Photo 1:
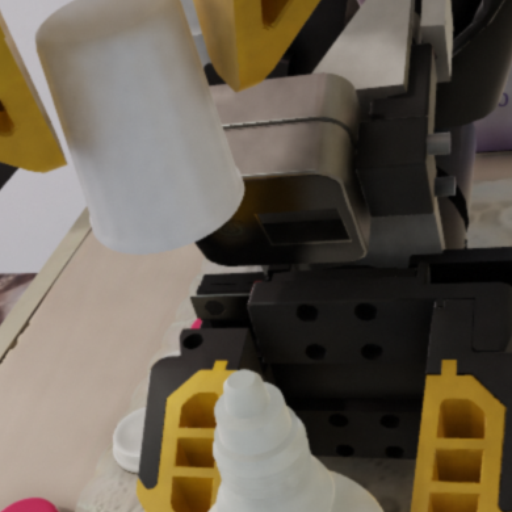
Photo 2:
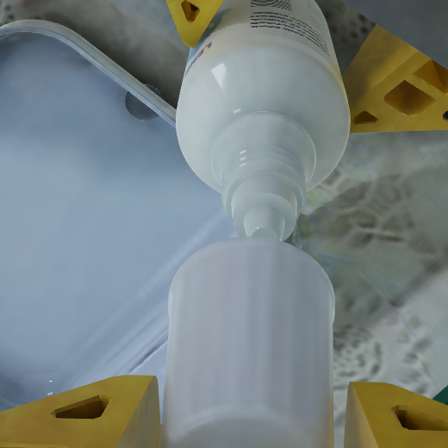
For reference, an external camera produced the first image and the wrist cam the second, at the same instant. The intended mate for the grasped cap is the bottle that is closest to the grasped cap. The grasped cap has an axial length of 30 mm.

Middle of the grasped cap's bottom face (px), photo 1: (168, 208)
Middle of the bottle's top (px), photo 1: (240, 379)
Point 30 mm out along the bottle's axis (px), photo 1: (196, 232)
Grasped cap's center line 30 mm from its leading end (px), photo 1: (103, 12)
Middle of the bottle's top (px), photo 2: (264, 238)
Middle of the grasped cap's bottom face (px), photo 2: (251, 302)
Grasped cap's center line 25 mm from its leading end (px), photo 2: (246, 437)
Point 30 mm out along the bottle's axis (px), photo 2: (263, 345)
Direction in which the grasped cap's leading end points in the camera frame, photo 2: [0.03, -0.49, 0.87]
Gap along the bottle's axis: 30.6 mm
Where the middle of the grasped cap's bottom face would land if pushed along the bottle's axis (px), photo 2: (254, 198)
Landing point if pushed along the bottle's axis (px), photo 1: (216, 354)
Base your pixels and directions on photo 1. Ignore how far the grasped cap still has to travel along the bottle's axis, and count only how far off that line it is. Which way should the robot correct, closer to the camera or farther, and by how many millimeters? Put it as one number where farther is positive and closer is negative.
-8.7 mm
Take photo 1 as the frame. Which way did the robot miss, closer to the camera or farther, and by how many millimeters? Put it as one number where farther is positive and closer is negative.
+8.7 mm
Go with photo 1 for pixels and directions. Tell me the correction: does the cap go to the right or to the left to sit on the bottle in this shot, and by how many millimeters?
To the right, 2.9 millimeters
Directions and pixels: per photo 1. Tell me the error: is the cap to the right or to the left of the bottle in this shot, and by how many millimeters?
To the left, 2.9 millimeters
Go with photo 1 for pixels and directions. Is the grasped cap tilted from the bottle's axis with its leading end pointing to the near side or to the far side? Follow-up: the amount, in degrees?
Far side, 1 deg
